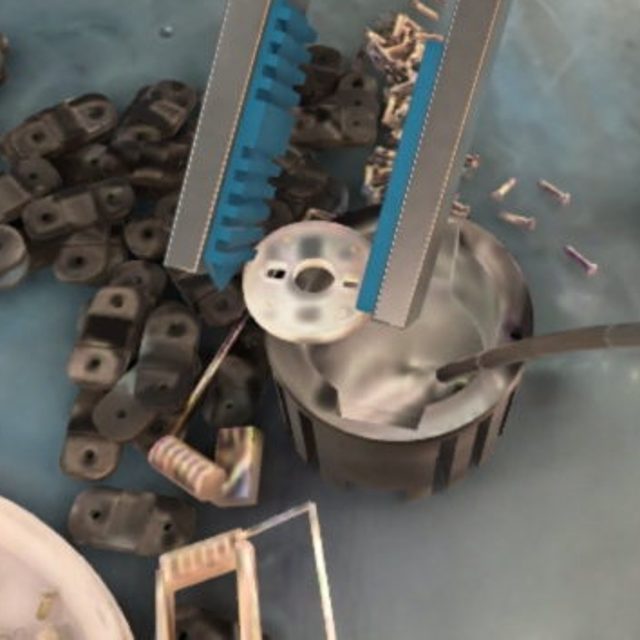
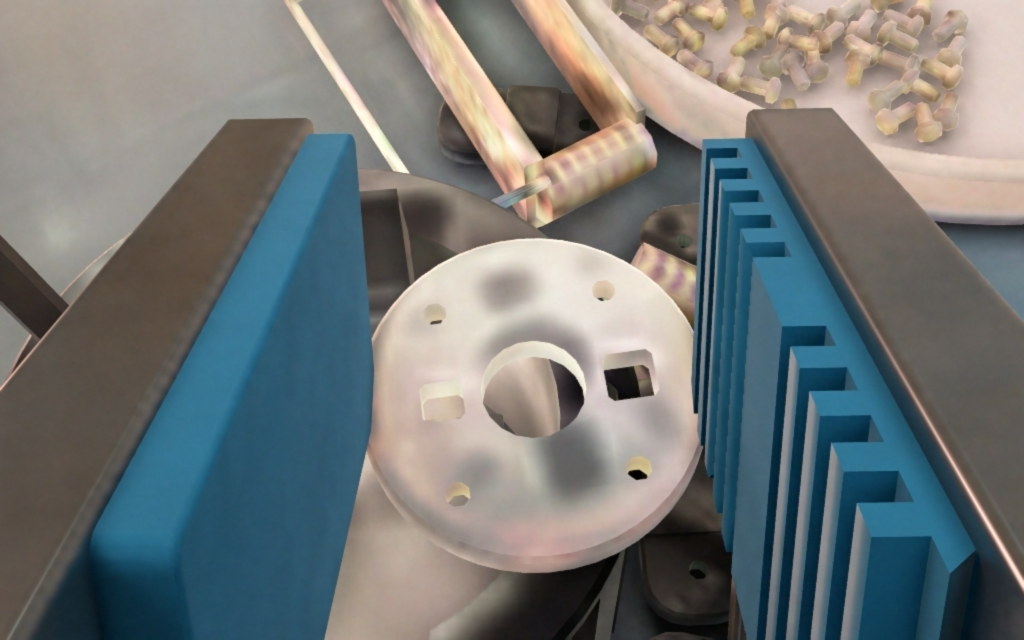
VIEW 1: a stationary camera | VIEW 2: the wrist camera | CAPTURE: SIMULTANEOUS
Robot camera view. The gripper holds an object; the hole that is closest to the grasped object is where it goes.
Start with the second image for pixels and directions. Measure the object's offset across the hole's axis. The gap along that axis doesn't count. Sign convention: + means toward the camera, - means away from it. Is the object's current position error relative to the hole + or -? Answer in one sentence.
The error is +.
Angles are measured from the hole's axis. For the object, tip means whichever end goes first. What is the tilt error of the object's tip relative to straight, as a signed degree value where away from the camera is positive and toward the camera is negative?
+5°
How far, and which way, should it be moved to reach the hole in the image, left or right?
16.7 mm left
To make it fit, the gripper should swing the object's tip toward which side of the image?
Left
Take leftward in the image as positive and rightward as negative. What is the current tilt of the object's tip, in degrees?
-2°
